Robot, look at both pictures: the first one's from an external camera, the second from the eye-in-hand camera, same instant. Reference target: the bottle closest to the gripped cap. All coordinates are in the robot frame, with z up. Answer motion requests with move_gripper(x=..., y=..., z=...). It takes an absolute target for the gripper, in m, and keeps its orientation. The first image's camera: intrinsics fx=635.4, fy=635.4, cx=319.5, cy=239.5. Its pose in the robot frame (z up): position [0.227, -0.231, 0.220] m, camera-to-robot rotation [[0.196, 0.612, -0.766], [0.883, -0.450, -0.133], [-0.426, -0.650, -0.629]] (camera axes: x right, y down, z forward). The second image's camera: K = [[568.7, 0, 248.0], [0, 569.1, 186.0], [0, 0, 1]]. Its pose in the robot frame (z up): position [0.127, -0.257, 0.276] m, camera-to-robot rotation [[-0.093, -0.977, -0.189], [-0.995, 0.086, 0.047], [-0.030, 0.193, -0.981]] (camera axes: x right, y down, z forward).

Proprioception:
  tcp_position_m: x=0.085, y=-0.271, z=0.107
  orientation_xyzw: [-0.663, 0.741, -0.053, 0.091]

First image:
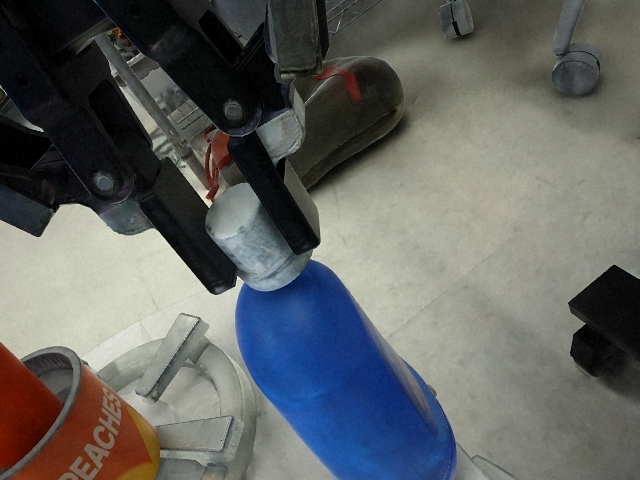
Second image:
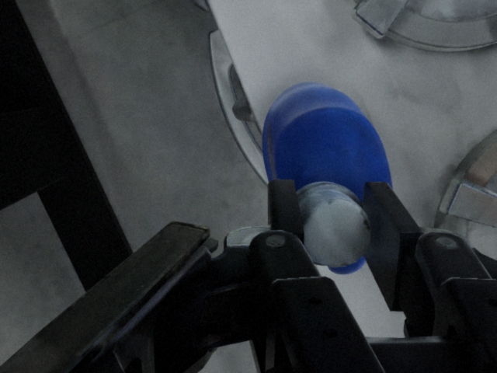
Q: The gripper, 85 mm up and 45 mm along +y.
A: move_gripper(x=0.085, y=-0.226, z=0.192)

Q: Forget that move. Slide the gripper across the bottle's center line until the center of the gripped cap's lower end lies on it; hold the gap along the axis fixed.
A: move_gripper(x=0.087, y=-0.279, z=0.107)
